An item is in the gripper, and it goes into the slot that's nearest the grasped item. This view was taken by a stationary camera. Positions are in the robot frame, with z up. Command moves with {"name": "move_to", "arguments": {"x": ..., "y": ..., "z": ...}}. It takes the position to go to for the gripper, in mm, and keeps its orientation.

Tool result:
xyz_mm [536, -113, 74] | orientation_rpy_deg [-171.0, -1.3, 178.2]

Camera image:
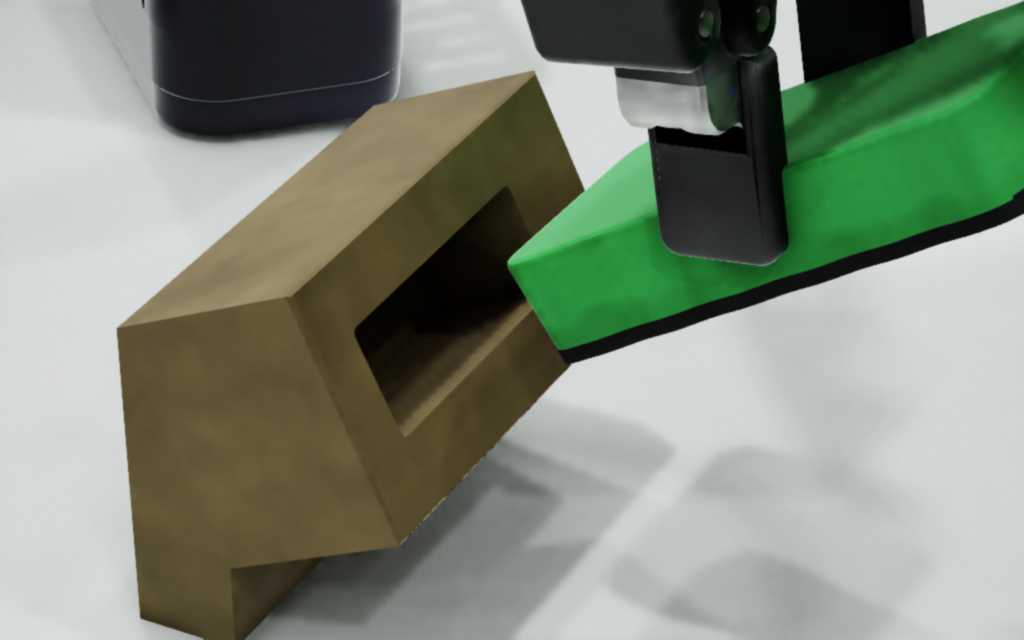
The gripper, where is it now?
[536, -113, 74]

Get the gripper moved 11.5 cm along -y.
{"name": "move_to", "arguments": {"x": 536, "y": -228, "z": 74}}
